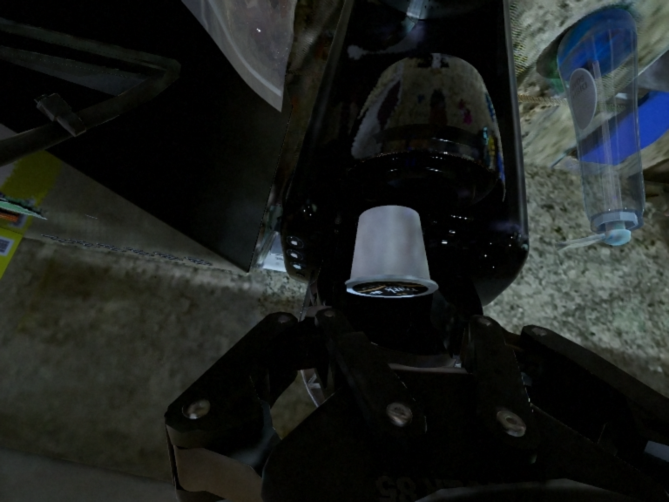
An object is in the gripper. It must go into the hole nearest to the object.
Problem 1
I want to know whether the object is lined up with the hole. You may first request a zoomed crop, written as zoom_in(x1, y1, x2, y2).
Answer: zoom_in(260, 130, 490, 360)
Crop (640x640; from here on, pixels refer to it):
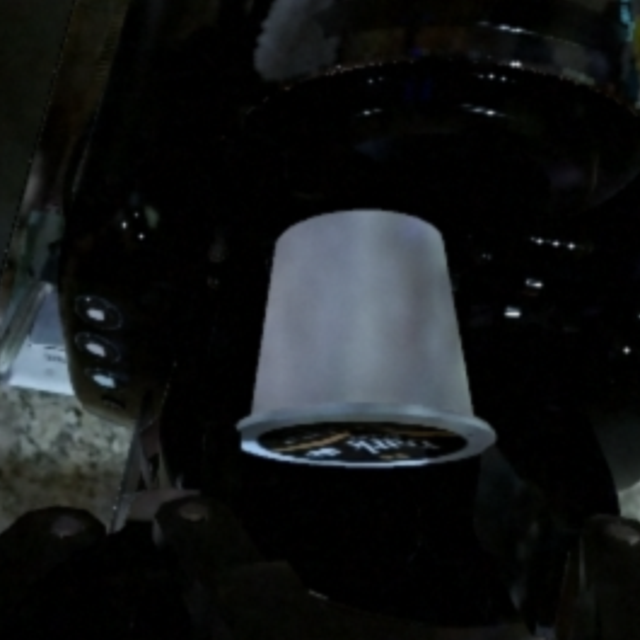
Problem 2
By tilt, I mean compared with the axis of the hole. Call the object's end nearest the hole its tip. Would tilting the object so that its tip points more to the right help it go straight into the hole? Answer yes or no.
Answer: yes
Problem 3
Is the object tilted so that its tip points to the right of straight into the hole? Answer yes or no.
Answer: no
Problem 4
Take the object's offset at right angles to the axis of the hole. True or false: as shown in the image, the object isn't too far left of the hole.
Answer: False
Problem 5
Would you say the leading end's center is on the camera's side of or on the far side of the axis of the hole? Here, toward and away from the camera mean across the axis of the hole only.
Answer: far side
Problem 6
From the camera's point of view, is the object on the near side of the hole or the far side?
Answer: The far side.
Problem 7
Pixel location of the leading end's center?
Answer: [357, 248]
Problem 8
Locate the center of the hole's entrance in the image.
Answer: [431, 192]
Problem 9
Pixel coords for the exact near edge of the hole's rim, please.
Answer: [442, 133]
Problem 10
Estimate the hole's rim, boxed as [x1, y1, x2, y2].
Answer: [322, 133, 547, 239]
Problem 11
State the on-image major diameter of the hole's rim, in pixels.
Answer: 226 px
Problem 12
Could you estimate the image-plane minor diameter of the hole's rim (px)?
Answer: 106 px
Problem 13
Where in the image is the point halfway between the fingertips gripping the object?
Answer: [353, 466]
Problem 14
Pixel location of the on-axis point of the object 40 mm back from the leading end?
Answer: [360, 429]
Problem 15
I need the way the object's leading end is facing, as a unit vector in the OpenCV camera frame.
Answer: [0.05, -0.95, 0.32]
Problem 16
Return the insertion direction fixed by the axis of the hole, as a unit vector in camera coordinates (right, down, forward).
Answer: [0.17, -0.95, 0.28]
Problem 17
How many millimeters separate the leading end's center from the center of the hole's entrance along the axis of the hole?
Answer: 12.6 mm
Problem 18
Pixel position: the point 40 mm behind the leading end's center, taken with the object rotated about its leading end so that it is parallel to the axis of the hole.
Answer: [335, 428]
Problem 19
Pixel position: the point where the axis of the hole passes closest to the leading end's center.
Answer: [425, 246]
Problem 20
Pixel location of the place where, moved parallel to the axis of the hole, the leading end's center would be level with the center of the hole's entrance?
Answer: [364, 196]
